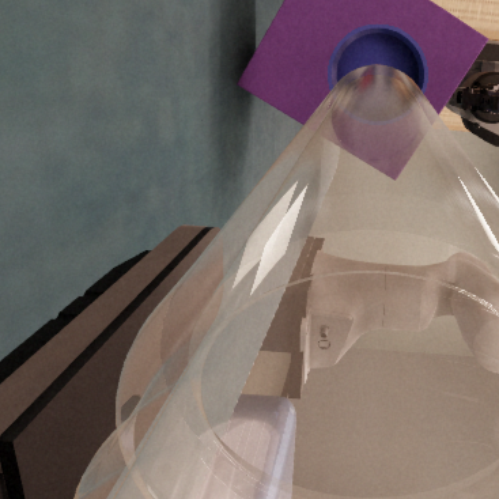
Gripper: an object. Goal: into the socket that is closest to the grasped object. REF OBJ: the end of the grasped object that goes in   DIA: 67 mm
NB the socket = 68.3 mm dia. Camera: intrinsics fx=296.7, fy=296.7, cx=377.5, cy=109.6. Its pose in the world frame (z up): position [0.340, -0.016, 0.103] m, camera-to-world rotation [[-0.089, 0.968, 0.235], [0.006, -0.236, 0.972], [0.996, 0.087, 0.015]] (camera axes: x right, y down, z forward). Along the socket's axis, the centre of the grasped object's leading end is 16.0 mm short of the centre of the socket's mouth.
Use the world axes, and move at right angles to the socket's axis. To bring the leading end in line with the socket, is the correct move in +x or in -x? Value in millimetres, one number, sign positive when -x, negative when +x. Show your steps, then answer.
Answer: Move right ≈ 1.1 mm, along [-0.09, 0.01, 1.00]
Move down in the image ≈ -25.1 mm, along [0.99, -0.11, 0.09]
x: 1.1 × -0.09 + -25.1 × 0.99 = -24.9 mm
So: 24.9
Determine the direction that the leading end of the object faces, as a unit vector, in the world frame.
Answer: [-0.02, 1.00, -0.01]
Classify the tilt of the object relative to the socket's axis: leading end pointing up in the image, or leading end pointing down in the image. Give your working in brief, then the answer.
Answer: Leading end at [376, 112]
50 mm back along its center line: [375, 137]
If it were straight, that would be at [376, 125]
The difference has a component of 12.2 px down in the image
At about 1.86 px/mm, that's 12.2 / 1.86 = 6.6 mm
Its back end leans asin(6.6 / 50) = 8° that way, so its leading end points up in the image
So: Up
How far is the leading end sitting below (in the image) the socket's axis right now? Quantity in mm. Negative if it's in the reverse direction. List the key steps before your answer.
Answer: Leading end at [376, 112], socket at [377, 75]
Gap along the axis ≈ 16.0 mm
Pushed straight in, it lands at [376, 109]
Its miss has a component of 33.8 px down in the image
Scale that way ≈ 1.35 px/mm
Offset = 33.8 / 1.35 = 25.0 mm
So: 25.0
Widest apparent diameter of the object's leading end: 95 px
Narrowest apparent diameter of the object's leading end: 91 px
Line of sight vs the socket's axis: 1°
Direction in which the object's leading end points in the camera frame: [0.00, -0.26, 0.97]
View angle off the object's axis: 15°
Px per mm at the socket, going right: 1.4
